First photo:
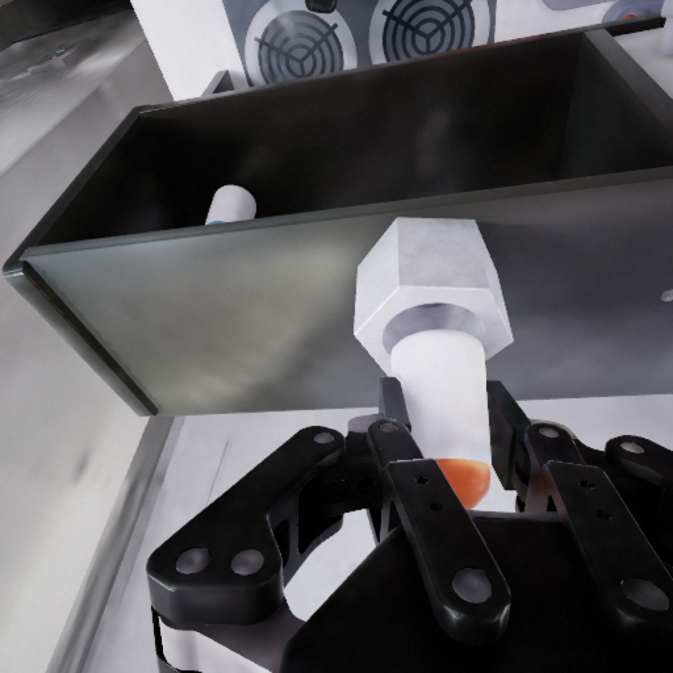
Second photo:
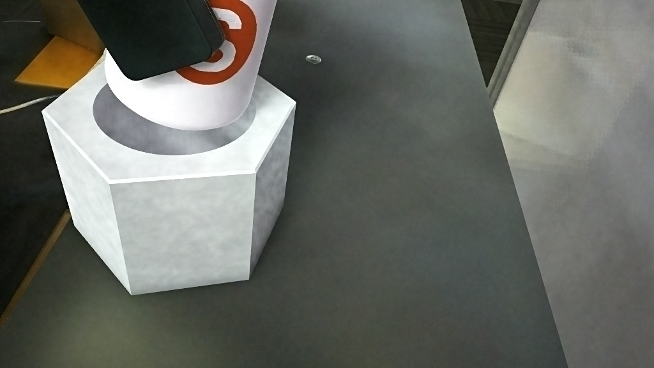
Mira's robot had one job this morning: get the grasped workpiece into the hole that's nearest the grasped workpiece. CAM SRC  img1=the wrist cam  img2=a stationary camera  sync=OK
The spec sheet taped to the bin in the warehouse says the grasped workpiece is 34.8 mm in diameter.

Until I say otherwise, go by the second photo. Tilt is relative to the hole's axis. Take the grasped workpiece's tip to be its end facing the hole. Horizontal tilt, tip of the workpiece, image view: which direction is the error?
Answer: Left
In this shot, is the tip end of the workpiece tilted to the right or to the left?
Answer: It's tilted to the left.
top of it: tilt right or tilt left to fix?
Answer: left
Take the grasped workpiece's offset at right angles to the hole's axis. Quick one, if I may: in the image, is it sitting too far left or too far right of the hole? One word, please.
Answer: right
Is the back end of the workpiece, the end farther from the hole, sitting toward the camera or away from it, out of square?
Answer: Toward the camera
